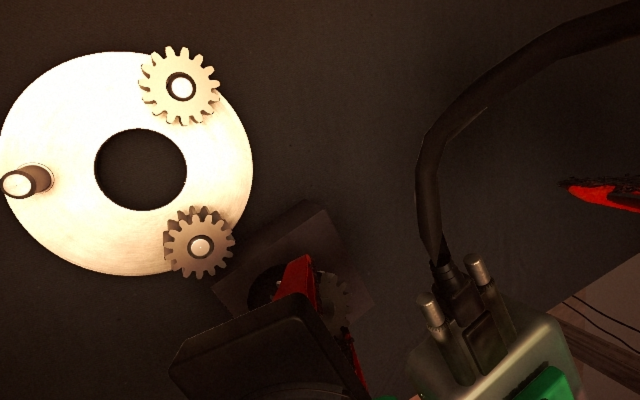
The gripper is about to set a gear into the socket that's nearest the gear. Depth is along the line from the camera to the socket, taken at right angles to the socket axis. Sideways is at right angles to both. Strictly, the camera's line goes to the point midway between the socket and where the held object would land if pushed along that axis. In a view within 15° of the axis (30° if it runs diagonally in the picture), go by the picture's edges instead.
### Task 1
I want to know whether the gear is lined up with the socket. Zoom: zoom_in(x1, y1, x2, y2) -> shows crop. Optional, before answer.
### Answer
zoom_in(200, 190, 380, 370)
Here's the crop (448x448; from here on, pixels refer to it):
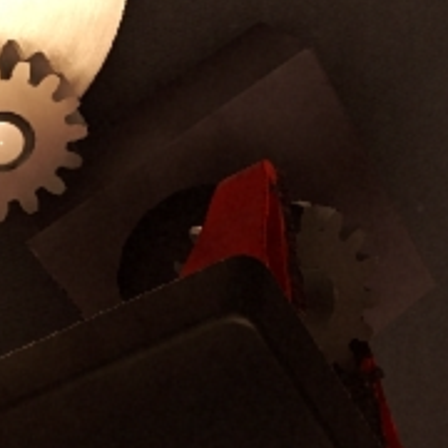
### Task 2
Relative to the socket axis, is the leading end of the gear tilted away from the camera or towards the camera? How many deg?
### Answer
Away, 5 degrees
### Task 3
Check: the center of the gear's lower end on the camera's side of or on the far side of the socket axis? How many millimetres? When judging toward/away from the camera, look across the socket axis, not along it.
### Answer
Camera's side, 6.4 mm
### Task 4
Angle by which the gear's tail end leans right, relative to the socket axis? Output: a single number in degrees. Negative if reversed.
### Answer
16
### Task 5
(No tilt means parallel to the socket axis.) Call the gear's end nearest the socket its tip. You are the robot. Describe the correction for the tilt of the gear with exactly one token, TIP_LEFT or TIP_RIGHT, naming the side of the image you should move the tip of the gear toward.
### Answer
TIP_RIGHT
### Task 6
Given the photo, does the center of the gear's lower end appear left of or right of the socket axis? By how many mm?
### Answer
Right, 6.8 mm
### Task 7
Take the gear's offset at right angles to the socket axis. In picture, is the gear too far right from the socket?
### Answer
Yes
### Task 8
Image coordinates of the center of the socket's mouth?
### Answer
(201, 263)
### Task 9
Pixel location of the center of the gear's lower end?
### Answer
(247, 280)
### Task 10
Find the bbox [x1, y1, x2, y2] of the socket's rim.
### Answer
[117, 183, 277, 341]
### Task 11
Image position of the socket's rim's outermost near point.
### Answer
(155, 204)
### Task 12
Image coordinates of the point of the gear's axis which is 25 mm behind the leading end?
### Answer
(307, 302)
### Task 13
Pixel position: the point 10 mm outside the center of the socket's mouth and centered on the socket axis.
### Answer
(213, 280)
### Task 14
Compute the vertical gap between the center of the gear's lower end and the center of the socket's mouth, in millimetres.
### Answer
29.2 mm
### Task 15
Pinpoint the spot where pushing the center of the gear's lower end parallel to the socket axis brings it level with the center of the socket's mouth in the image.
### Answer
(209, 231)
